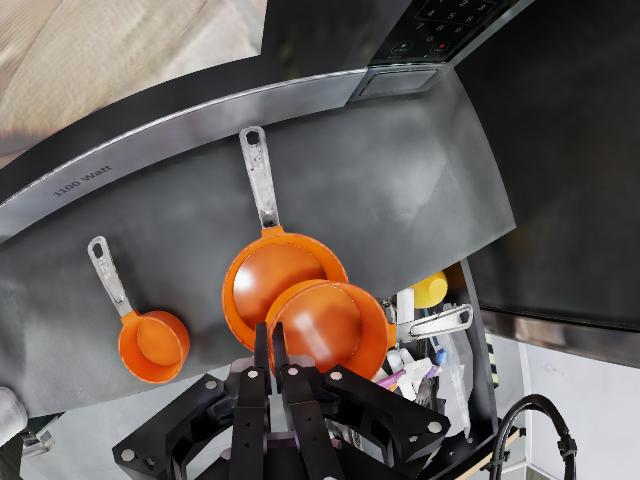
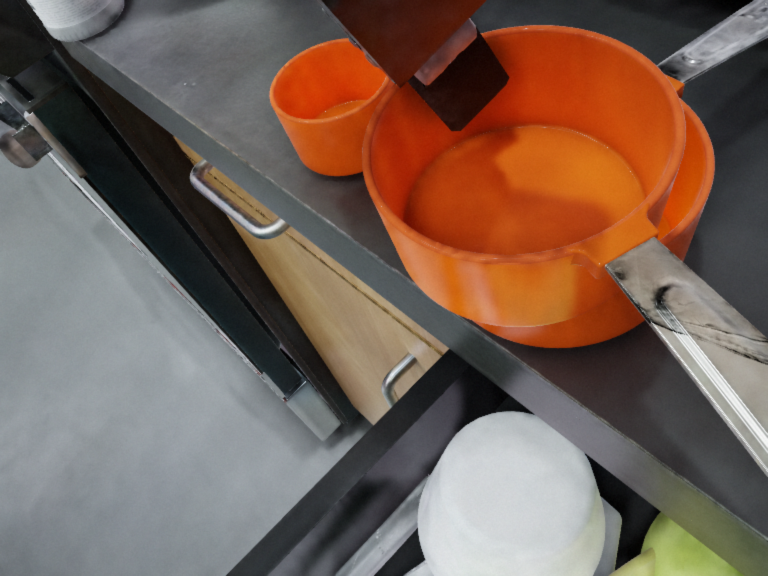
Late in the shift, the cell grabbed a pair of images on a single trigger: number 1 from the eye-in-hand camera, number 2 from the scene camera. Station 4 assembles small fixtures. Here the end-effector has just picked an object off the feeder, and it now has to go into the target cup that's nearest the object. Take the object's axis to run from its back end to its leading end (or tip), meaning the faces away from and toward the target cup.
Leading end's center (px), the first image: (316, 330)
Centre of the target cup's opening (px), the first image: (287, 298)
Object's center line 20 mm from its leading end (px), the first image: (324, 339)
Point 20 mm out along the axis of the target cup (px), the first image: (291, 303)
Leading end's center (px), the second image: (519, 217)
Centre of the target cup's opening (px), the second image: (553, 157)
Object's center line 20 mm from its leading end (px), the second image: (516, 169)
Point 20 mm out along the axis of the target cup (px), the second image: (553, 106)
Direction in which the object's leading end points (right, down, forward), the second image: [0.23, 0.50, 0.84]
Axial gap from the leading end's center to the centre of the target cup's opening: 4.7 mm
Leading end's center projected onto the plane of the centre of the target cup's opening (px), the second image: (520, 227)
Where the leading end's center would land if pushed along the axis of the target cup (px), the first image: (314, 329)

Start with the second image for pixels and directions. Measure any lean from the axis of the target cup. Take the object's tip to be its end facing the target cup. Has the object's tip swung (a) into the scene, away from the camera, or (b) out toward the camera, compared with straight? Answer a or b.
a

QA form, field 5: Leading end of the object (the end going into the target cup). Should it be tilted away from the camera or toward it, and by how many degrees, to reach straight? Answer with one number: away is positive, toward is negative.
-3°

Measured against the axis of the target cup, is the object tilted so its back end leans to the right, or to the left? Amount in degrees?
0°

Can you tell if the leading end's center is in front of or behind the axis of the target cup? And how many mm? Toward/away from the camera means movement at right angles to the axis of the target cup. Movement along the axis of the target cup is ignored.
26.6 mm in front
